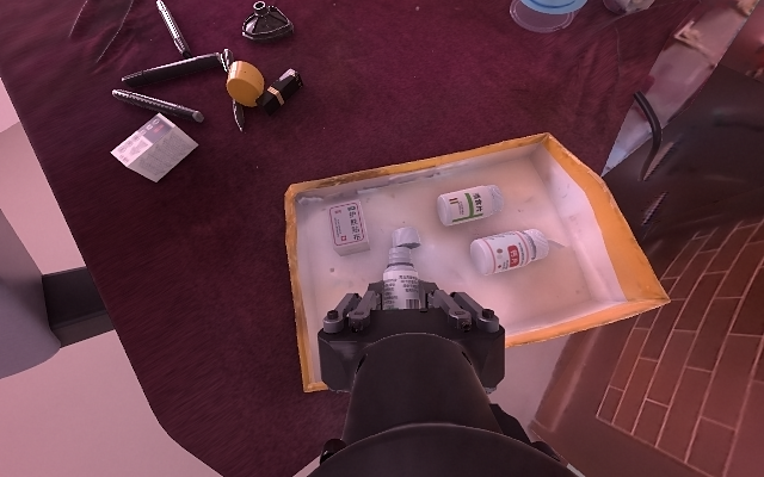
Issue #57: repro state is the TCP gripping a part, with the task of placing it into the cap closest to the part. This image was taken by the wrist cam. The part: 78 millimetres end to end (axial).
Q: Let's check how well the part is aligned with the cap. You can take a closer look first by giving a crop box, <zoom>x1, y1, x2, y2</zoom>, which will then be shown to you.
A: <zoom>360, 220, 480, 340</zoom>
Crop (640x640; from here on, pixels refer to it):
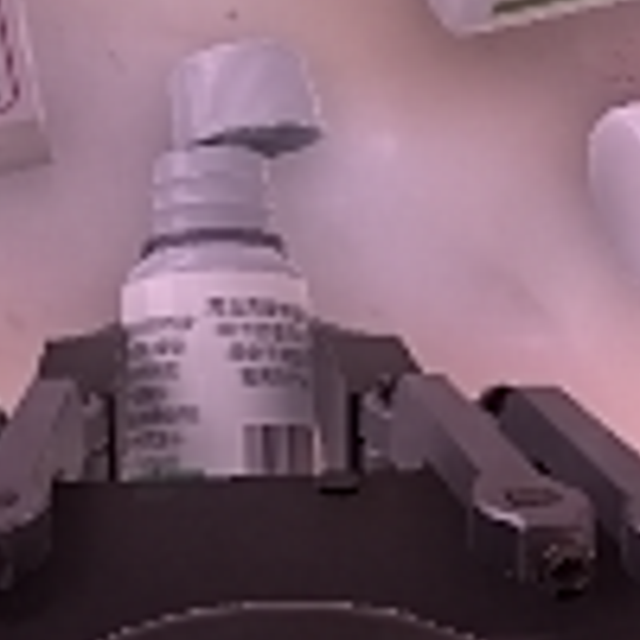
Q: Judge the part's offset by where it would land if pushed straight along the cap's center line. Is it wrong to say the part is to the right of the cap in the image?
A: Yes
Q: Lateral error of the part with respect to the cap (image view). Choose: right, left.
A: Left
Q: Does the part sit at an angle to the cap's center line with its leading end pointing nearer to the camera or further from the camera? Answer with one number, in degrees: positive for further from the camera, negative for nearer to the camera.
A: 4
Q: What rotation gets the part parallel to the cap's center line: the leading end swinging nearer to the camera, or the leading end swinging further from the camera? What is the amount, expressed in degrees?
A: Nearer, 4°
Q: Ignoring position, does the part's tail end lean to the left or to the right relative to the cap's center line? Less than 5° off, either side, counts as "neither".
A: Left
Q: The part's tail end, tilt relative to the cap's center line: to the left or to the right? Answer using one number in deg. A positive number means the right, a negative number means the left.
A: -7
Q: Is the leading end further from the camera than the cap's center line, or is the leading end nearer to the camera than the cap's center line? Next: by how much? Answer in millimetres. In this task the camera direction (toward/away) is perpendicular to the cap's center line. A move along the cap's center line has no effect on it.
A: Can't tell exactly from this view: somewhere between 7.0 mm nearer and 14.0 mm further. I'd look again from closer, or from another side.
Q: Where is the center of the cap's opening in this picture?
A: [250, 145]
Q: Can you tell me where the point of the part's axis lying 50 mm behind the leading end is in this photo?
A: [220, 435]
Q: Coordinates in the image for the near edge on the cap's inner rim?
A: [248, 128]
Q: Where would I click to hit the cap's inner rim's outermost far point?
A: [252, 161]
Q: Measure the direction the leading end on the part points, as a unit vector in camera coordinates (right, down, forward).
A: [-0.01, -0.94, 0.35]
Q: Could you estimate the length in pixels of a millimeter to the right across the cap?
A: 5.3
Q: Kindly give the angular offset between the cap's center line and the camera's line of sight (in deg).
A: 76°
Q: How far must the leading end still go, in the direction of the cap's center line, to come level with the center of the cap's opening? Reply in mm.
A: 3.1 mm
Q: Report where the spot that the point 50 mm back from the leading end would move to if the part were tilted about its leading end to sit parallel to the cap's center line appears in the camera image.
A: [253, 433]
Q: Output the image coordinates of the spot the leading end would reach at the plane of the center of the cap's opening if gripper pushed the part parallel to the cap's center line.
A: [207, 148]
